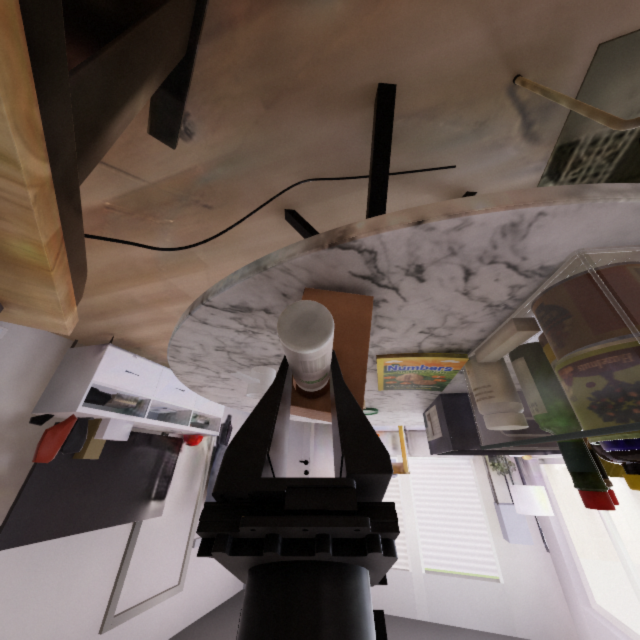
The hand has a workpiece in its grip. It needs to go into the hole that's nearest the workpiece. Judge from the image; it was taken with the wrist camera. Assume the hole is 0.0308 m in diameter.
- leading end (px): (311, 373)
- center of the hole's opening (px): (312, 379)
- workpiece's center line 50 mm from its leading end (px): (308, 348)
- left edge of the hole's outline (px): (293, 382)
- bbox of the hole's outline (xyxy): [293, 360, 331, 399]
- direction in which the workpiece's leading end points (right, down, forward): [0.01, 0.49, 0.87]
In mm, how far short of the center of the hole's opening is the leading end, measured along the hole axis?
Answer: Can't tell exactly at this size: probably 0 to 17 mm. A closer look would help.
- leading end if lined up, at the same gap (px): (312, 376)
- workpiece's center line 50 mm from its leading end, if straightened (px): (307, 346)
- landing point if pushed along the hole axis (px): (312, 375)
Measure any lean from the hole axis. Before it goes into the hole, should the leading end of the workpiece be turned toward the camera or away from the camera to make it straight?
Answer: toward
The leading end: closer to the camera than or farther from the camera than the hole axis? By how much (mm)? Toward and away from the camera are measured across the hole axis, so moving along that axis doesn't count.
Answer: farther, 2.8 mm
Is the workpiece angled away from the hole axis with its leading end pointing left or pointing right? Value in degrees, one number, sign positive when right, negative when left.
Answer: -1
